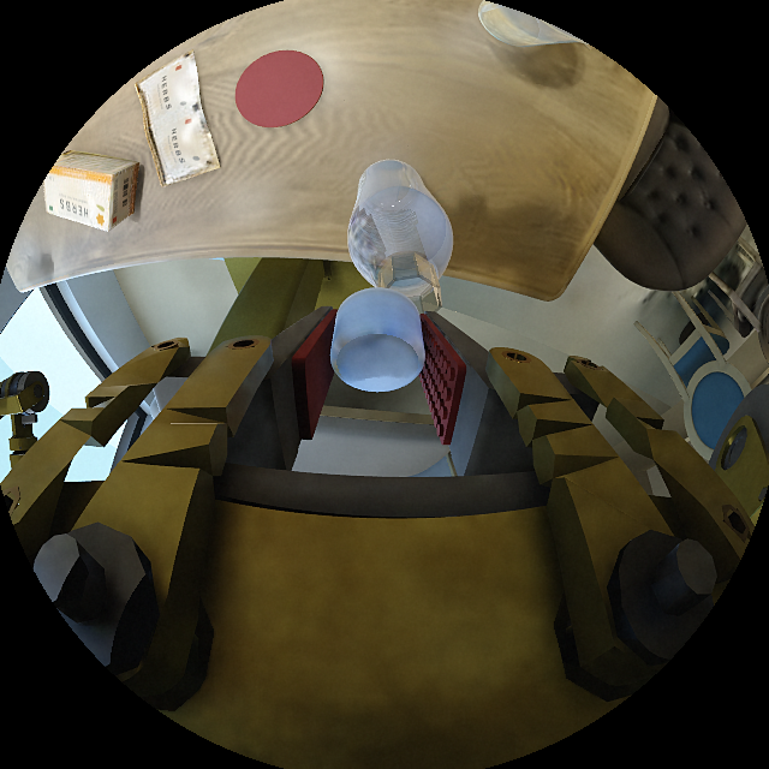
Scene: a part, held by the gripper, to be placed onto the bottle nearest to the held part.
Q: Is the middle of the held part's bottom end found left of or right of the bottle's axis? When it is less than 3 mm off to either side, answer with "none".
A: Left

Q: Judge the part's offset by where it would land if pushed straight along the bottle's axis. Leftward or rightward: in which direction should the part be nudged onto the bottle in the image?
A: Rightward

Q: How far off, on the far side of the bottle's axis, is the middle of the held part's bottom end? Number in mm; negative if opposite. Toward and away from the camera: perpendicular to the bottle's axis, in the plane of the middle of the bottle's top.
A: 1.0

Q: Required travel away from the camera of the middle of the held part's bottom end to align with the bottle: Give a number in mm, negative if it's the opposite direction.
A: -1.0

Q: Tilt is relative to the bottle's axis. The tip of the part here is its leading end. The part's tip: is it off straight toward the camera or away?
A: Away, by 3°.

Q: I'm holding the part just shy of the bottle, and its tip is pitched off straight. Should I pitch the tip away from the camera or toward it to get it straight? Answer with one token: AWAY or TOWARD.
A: TOWARD
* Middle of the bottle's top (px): (411, 301)
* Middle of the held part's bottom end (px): (377, 322)
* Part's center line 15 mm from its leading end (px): (377, 349)
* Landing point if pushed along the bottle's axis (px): (377, 306)
